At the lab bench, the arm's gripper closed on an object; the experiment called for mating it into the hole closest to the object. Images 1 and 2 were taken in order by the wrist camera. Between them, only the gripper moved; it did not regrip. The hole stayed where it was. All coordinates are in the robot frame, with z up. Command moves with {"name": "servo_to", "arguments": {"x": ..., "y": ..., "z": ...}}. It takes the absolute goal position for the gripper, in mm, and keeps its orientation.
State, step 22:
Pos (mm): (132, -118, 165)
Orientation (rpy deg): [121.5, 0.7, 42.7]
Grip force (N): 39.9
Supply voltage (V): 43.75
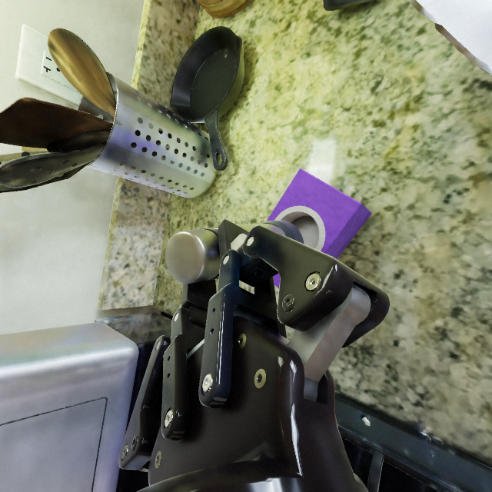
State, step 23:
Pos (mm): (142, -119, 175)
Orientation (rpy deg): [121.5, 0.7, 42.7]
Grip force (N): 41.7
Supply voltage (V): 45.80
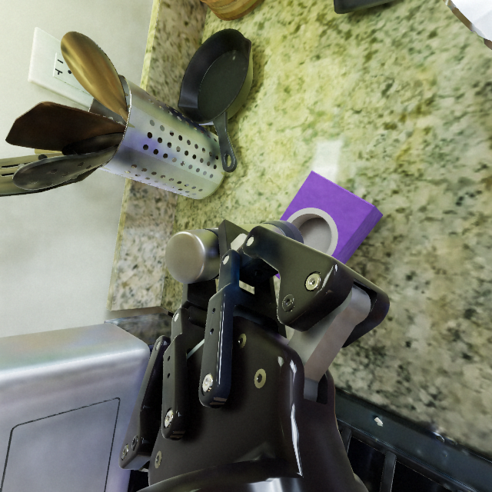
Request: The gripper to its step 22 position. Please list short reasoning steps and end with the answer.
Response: Now at (142, -119, 175)
Move by (-10, 1, -10)
x: 142 - 10 = 132
y: -119 + 1 = -118
z: 175 - 10 = 165
So: {"name": "servo_to", "arguments": {"x": 132, "y": -118, "z": 165}}

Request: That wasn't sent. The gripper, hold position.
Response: {"name": "servo_to", "arguments": {"x": 142, "y": -119, "z": 175}}
